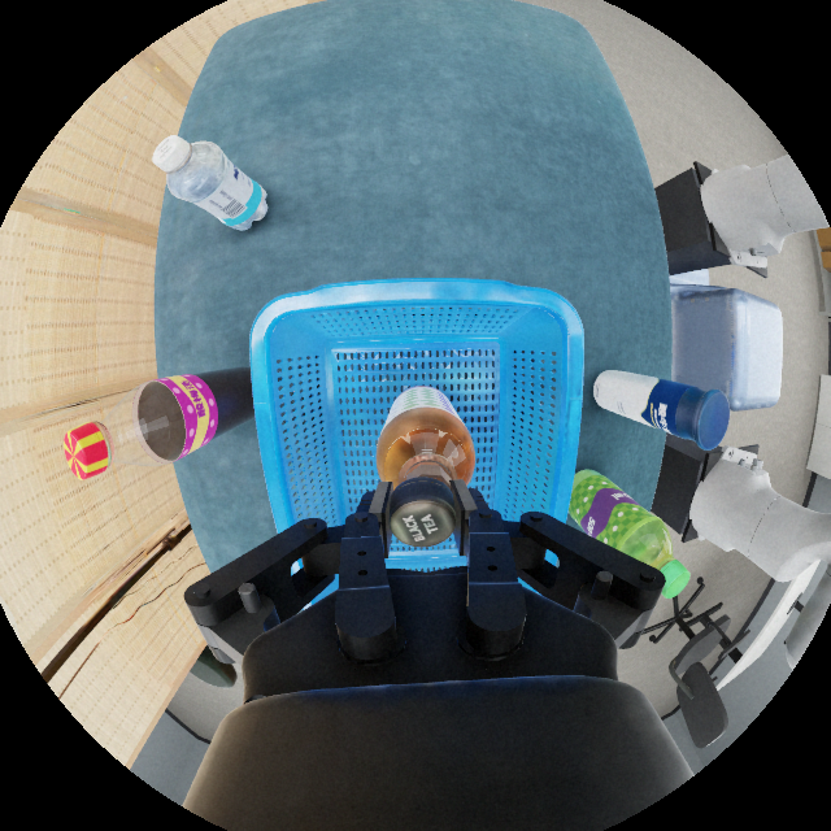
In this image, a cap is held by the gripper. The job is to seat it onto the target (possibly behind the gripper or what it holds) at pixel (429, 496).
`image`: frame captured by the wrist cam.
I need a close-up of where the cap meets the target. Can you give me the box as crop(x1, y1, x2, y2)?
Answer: crop(360, 430, 490, 560)
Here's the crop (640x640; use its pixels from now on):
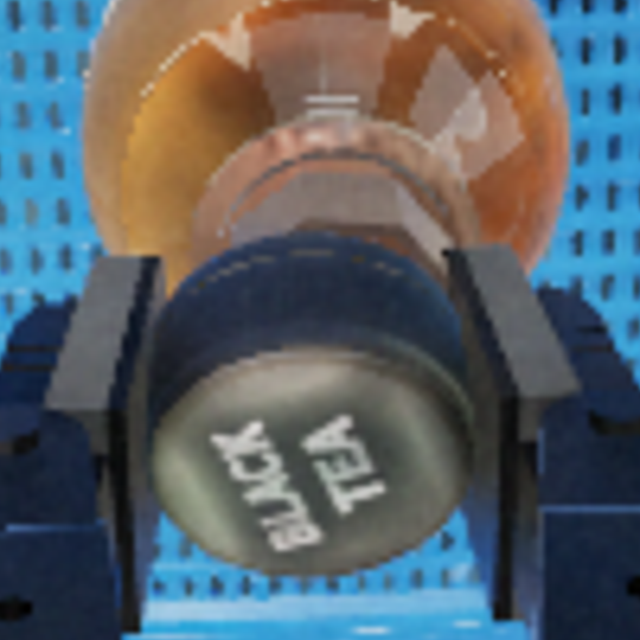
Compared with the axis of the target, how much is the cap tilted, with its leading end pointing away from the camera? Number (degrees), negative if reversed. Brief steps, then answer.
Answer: Leading end at (307, 359)
10 mm back along its center line: (309, 427)
If it were straight, that would be at (309, 411)
The difference has a component of 17.0 px away from the camera
At about 9.48 px/mm, that's 17.0 / 9.48 = 1.8 mm
Its tail end leans asin(1.8 / 10) = 10° that way, so its leading end points towards the camera
Answer: -10
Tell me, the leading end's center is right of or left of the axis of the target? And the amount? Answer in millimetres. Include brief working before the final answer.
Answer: Leading end at (307, 359), target at (342, 328)
Gap along the axis ≈ 5.8 mm
Pushed straight on, it lands at (306, 331)
Its miss has a component of 36.4 px left
Scale that way ≈ 10.17 px/mm
Offset = 36.4 / 10.17 = 3.6 mm
Answer: Left, 3.6 mm
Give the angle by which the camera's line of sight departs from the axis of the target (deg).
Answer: 27 degrees
